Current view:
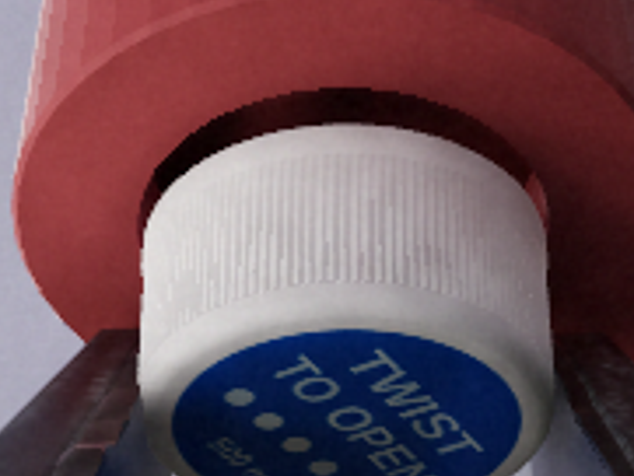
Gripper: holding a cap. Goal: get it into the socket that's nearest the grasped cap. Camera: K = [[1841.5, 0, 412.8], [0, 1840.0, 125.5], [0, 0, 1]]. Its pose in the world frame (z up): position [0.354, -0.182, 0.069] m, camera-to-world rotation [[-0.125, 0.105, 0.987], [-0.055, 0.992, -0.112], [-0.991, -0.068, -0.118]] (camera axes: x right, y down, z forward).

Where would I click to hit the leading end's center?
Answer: (345, 253)

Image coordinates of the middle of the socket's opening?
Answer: (344, 235)

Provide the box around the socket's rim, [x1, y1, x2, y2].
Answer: [137, 89, 548, 359]

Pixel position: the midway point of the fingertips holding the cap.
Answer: (352, 284)

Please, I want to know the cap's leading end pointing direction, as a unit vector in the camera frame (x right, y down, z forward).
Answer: [-0.03, -0.76, 0.65]

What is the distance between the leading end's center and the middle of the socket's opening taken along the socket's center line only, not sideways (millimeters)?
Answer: 2.0 mm

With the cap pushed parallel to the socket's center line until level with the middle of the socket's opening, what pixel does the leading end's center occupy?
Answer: (345, 234)

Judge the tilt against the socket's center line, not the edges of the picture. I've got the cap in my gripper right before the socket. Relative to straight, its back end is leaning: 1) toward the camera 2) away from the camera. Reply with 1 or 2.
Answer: 2

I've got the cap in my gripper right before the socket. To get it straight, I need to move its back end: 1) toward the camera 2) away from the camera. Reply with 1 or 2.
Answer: 1

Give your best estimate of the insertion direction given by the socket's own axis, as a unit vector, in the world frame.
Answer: [0.62, -0.78, 0.00]

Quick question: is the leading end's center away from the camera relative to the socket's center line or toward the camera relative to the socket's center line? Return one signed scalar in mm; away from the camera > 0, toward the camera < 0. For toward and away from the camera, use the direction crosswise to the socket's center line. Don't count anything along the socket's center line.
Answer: -0.1

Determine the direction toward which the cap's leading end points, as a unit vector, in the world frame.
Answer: [0.57, -0.82, 0.01]

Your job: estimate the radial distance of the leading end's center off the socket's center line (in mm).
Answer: 0.2 mm
